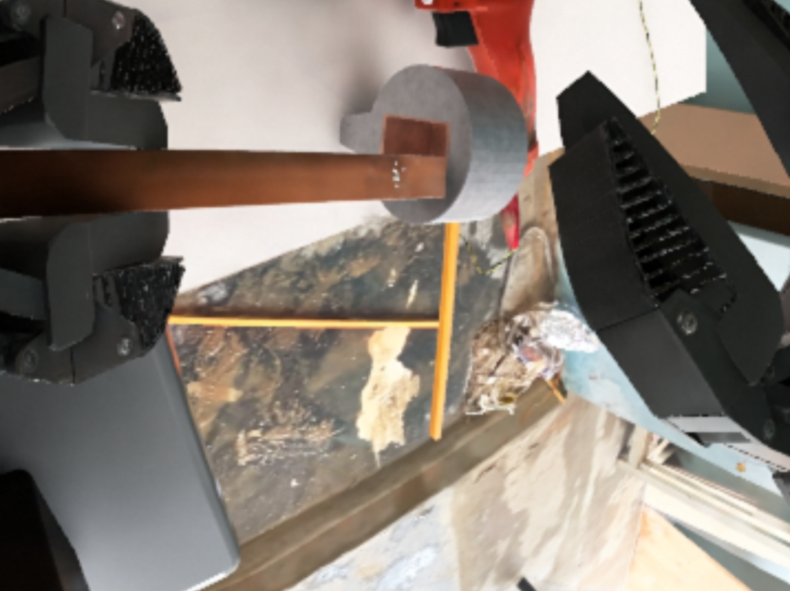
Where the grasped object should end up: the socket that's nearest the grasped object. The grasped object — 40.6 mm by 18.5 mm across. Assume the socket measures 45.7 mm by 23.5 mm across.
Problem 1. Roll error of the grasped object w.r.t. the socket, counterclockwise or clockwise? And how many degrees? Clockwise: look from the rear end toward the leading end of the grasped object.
counterclockwise, 8°

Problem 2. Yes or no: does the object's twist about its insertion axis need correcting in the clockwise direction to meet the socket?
Yes

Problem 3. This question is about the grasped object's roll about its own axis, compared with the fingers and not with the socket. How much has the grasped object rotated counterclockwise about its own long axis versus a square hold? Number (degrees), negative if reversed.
-2

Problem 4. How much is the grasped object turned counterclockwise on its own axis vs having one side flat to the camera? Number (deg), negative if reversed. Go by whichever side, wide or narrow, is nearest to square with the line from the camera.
-2

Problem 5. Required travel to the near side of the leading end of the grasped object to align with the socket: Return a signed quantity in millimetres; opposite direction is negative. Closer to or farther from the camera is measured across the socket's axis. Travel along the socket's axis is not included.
-6.7

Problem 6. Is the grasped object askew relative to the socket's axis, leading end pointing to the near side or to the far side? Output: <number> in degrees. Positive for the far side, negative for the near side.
+9

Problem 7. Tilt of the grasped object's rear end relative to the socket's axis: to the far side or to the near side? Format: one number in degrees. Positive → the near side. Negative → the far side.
+9

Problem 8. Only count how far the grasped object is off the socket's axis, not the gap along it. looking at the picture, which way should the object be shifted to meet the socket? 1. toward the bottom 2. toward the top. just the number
2

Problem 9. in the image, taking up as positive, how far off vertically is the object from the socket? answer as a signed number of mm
-15.2 mm

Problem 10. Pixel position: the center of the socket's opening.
[413, 144]

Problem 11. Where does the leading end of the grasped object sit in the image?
[411, 175]

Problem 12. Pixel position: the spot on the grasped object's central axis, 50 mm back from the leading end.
[332, 175]

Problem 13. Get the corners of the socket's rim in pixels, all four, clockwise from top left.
[386, 115], [448, 125], [442, 175], [382, 161]

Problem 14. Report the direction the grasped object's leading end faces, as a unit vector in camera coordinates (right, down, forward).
[0.73, -0.06, 0.68]

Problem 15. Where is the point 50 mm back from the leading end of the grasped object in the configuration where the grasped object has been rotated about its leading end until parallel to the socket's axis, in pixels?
[321, 176]

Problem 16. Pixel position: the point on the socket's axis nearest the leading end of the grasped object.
[402, 143]

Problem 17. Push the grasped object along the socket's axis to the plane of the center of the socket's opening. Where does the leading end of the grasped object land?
[421, 175]
